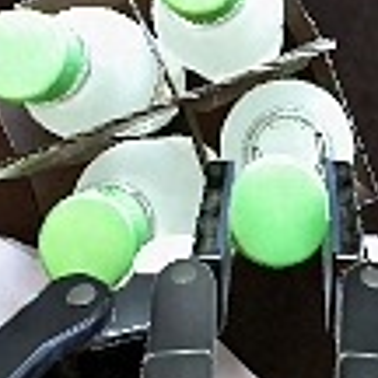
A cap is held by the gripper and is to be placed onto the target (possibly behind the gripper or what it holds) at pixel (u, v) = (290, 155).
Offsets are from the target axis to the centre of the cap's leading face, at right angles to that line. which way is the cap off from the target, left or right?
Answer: left
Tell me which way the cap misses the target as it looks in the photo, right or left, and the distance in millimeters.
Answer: Left, 3.0 millimeters
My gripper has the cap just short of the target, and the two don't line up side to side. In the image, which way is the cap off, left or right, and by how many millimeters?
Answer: Left, 3.0 mm
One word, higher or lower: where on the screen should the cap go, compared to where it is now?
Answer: higher
